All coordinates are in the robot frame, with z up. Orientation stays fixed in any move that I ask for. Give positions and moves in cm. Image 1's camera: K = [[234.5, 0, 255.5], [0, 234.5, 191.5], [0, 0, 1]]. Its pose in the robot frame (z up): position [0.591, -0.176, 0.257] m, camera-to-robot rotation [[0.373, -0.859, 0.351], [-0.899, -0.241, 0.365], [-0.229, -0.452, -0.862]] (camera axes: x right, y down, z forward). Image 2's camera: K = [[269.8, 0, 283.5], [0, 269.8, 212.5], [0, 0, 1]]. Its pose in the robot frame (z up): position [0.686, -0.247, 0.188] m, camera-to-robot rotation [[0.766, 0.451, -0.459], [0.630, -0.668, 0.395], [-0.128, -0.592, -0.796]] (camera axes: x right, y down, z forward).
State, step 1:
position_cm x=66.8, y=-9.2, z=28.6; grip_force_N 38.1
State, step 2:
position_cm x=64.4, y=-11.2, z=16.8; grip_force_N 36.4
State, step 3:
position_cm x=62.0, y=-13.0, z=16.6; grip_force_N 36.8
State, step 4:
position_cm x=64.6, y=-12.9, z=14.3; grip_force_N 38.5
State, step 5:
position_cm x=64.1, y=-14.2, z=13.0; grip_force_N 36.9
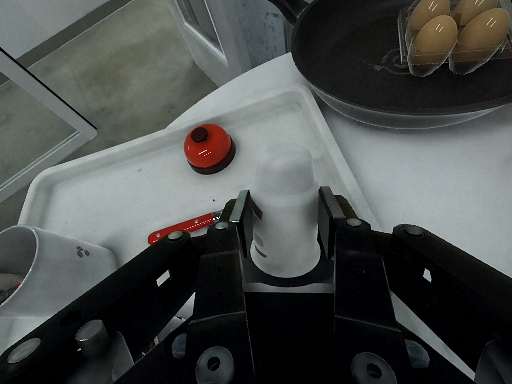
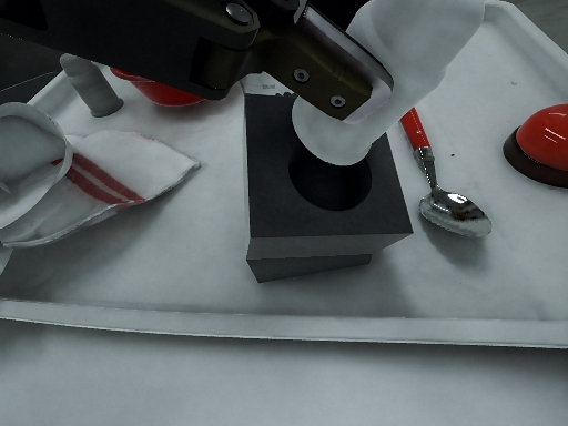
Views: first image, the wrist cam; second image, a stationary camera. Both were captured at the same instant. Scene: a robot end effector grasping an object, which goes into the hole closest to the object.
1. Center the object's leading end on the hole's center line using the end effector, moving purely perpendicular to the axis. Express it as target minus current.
x=1.3, y=-1.4, z=-0.5
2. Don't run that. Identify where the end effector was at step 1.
x=66.8, y=-9.2, z=28.6
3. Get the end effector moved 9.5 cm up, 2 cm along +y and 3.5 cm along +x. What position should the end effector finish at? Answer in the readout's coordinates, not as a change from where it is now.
x=67.6, y=-12.2, z=22.5
